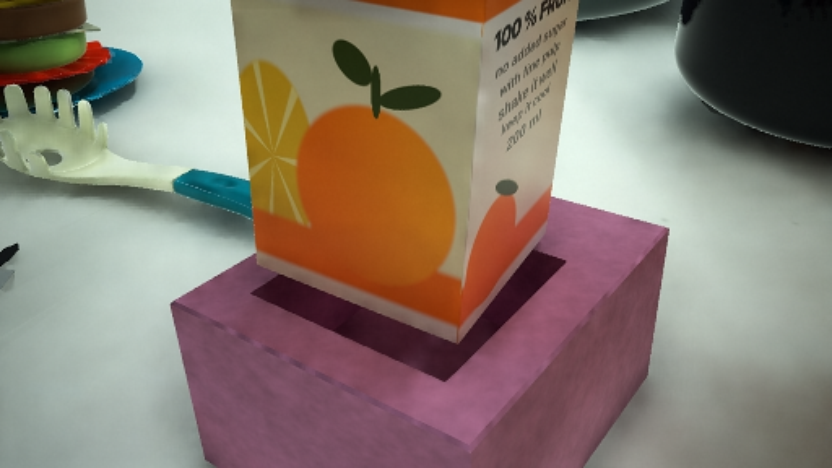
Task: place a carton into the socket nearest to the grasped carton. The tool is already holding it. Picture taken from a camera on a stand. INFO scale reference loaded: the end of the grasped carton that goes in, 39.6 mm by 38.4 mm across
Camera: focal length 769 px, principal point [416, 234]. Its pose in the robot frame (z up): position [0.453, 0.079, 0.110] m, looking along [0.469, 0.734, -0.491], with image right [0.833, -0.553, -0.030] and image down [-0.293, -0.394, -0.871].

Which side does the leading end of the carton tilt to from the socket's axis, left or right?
left
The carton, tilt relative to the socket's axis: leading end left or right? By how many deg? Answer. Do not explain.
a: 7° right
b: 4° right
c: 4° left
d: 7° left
c
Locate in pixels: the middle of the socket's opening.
[412, 276]
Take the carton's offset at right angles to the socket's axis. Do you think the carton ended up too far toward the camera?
No
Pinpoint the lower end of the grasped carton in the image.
[408, 247]
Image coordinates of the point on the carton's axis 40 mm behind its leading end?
[416, 29]
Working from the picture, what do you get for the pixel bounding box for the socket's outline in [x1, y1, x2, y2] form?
[246, 203, 570, 382]
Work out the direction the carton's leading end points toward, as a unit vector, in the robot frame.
[-0.02, 0.08, -1.00]
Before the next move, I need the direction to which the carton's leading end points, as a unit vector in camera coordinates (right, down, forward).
[-0.03, 0.84, 0.54]
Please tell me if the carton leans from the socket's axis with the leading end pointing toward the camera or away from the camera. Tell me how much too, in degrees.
away, 3°
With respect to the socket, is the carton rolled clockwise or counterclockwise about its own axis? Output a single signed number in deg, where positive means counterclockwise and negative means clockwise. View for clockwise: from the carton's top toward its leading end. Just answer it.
7
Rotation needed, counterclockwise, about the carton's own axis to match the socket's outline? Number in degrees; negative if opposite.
-7
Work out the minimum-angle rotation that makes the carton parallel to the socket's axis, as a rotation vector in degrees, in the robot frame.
[-5, -1, 0]
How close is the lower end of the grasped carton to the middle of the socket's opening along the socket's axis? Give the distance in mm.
3.0 mm
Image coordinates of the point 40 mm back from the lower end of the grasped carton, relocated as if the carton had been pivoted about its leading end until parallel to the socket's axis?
[399, 25]
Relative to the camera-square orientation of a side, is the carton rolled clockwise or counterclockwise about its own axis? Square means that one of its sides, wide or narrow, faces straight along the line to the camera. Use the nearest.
clockwise
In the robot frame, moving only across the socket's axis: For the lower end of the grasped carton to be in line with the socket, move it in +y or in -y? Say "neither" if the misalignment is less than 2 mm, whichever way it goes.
-y
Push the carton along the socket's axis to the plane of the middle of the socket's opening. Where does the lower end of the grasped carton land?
[409, 261]
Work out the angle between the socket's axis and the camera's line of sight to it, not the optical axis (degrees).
57°
